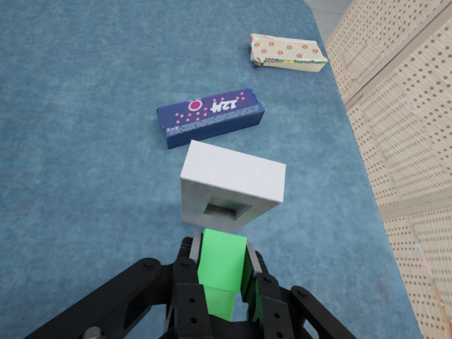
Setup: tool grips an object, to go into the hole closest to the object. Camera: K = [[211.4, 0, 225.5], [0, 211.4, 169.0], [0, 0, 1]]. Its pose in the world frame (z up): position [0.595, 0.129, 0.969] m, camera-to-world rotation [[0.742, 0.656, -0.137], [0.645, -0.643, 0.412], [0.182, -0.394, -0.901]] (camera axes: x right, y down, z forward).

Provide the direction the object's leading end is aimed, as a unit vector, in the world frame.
[-0.50, 0.86, -0.01]
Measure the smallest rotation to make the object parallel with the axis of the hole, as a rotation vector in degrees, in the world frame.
[0, 0, 0]
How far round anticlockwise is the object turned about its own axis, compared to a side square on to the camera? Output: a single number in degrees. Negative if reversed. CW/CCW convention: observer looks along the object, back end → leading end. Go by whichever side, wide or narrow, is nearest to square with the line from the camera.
-8
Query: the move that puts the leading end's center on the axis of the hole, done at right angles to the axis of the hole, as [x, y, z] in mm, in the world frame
[-0.6, -0.3, 4.4]
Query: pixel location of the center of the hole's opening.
(224, 210)
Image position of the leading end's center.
(219, 237)
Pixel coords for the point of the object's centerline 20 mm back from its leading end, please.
(214, 262)
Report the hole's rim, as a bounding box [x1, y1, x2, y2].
[203, 195, 253, 220]
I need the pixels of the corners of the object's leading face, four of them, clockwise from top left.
(204, 227), (247, 236), (229, 244), (198, 237)
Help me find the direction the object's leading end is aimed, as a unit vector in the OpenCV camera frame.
[0.18, -0.88, 0.43]
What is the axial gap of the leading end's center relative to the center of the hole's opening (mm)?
22.3
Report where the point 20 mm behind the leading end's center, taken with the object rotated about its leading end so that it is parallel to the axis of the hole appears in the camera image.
(214, 262)
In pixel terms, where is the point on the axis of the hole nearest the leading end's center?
(219, 236)
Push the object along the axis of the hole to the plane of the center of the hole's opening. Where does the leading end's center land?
(224, 211)
